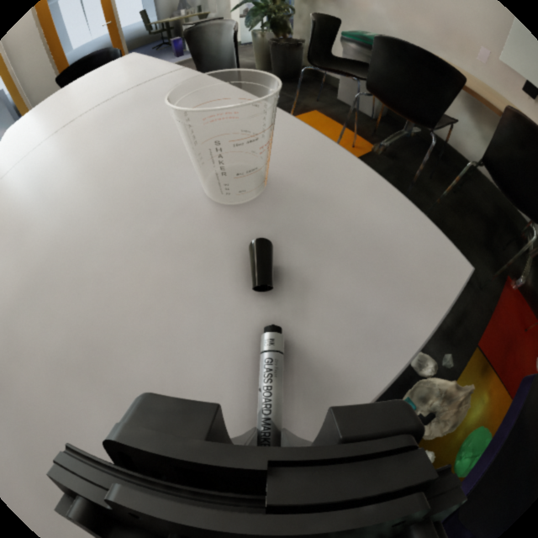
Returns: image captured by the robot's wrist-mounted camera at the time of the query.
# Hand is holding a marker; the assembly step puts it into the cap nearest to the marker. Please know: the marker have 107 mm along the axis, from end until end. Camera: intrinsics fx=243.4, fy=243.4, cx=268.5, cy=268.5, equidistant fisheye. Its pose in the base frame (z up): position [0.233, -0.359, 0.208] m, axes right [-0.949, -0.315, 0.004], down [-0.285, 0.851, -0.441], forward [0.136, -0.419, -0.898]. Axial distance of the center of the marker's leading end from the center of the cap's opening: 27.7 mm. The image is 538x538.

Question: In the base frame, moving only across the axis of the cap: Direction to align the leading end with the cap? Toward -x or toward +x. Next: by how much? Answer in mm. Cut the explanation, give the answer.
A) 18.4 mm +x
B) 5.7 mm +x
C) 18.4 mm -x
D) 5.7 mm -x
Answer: B
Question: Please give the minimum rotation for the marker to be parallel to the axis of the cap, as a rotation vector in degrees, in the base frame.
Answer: [-13, -5, 5]
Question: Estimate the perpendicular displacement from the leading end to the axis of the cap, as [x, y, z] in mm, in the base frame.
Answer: [5.7, 2.4, 2.3]
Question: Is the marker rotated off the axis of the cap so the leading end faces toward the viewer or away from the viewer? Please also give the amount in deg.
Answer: Away, 14°
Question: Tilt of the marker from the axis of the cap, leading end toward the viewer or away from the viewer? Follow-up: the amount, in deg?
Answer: Away, 14°
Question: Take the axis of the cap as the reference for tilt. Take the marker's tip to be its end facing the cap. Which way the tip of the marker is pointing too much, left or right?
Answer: It points too much to the right.
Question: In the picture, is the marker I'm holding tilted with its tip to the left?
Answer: No
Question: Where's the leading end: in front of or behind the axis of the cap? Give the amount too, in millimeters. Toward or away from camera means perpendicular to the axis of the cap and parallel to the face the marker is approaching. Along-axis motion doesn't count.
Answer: Unclear from this view: somewhere between 5.0 mm in front and 5.0 mm behind. I'd look again from closer, or from another side.
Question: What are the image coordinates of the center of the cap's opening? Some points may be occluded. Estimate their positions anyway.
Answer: (262, 288)
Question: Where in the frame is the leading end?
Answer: (273, 324)
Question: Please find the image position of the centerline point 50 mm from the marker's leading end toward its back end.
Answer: (270, 391)
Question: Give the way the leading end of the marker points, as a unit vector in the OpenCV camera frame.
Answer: [0.04, -0.78, 0.62]
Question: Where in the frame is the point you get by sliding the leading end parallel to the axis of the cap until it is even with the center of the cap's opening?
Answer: (270, 289)
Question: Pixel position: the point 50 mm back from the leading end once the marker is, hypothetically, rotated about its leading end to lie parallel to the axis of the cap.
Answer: (277, 392)
